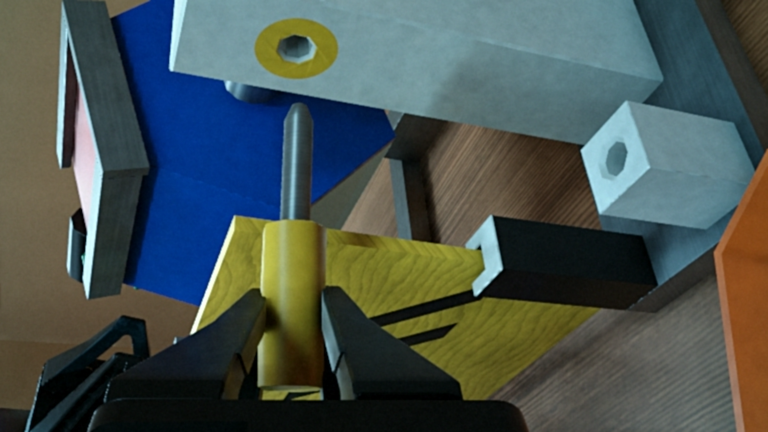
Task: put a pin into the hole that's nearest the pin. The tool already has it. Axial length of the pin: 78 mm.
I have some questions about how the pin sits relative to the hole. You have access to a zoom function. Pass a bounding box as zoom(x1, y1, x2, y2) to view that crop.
zoom(170, 0, 430, 260)
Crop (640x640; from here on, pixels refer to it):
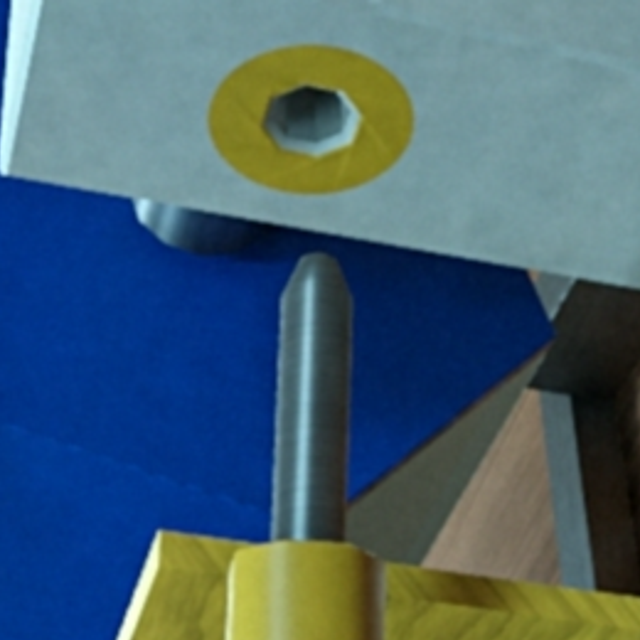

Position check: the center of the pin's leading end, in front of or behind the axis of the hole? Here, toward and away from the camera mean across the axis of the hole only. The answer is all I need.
in front

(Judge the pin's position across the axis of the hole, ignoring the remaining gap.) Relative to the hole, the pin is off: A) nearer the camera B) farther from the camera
A

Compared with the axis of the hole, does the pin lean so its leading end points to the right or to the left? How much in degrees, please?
4.1° right

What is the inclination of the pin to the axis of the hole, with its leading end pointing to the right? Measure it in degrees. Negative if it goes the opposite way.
+4.1

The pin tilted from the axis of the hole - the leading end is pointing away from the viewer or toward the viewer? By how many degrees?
15.4° toward

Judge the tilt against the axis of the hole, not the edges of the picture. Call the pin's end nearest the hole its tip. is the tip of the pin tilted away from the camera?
no

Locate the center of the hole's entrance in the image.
(311, 123)

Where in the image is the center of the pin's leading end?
(318, 259)

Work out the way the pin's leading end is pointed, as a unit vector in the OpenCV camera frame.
[0.00, -0.95, 0.31]

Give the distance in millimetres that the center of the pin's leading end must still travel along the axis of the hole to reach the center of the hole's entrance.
30 mm

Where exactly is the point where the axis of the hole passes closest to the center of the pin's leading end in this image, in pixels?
(319, 304)

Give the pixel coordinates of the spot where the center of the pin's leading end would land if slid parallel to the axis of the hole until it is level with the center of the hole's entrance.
(310, 76)
